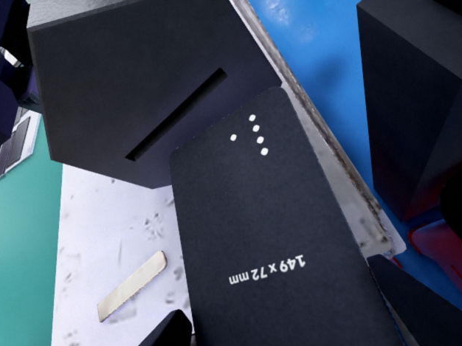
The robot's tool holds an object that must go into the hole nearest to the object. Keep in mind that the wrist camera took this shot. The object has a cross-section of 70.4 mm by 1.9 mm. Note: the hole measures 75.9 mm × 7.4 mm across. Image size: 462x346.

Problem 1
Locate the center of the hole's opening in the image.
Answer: [172, 119]

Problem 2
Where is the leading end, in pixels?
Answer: [217, 122]

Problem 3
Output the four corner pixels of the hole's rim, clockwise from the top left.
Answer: [124, 157], [220, 66], [228, 76], [134, 161]

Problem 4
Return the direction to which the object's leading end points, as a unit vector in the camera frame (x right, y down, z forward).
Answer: [-0.24, -0.87, 0.43]

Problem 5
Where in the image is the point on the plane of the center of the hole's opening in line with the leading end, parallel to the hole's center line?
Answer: [206, 98]

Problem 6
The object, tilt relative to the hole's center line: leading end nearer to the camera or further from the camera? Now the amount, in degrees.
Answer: 6 deg nearer

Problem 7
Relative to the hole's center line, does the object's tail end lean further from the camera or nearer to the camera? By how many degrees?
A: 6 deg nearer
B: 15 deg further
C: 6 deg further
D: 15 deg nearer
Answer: C

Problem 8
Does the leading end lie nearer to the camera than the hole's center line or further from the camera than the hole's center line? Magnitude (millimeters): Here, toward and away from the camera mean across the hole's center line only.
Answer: 5.0 mm nearer

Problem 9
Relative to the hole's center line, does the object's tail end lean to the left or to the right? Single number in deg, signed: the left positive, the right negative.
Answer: 7

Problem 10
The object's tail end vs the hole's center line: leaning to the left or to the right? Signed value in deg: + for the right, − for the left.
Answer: -7

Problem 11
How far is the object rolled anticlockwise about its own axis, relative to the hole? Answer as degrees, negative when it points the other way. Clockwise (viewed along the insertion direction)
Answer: 0

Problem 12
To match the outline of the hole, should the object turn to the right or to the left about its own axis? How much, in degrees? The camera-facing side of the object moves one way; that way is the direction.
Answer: 0 deg

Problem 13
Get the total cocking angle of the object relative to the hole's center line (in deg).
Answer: 9
